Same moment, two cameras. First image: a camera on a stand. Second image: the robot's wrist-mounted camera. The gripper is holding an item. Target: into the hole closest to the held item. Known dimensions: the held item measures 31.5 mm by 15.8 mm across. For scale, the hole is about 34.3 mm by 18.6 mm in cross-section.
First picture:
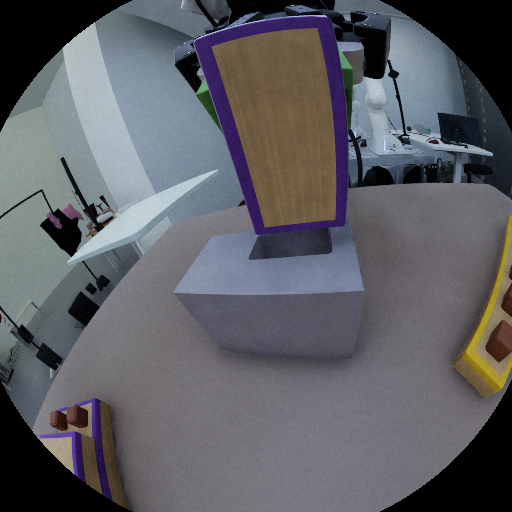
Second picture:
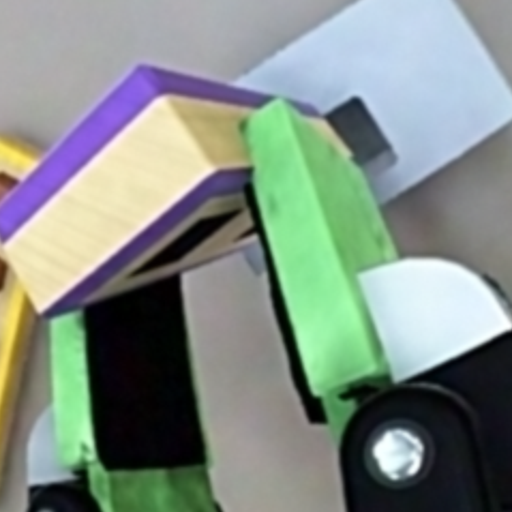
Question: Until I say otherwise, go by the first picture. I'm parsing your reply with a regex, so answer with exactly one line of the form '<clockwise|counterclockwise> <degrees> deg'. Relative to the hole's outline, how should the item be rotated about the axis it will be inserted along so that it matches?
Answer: clockwise 8 deg
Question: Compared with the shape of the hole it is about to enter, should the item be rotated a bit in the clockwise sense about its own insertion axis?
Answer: Yes
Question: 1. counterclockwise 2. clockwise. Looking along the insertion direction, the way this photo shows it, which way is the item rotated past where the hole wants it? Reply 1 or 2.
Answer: 1
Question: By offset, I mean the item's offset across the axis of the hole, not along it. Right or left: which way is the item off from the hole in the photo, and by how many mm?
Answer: Right, 5.4 mm
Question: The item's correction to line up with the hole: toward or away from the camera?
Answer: Away
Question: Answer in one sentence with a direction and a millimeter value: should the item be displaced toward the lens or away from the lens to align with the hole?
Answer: It should be displaced 4.2 mm away from the lens.
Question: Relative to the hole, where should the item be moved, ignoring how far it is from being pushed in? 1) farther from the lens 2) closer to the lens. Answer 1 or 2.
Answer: 1
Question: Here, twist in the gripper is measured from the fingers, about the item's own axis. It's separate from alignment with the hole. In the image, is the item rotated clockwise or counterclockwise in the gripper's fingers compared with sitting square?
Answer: counterclockwise
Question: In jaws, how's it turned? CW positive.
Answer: -9°
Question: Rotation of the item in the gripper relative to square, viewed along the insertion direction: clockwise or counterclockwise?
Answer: Counterclockwise
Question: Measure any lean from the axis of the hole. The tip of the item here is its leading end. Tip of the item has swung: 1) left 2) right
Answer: 1
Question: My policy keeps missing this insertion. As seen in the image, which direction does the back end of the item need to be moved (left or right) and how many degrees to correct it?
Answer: Left, 4 degrees
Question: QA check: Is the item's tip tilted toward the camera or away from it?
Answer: The tip is tilted 11° away from the camera.
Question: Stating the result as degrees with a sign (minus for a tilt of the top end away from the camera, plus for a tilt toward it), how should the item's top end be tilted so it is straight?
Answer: -11°
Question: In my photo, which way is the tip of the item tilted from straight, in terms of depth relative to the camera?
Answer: Away from the camera
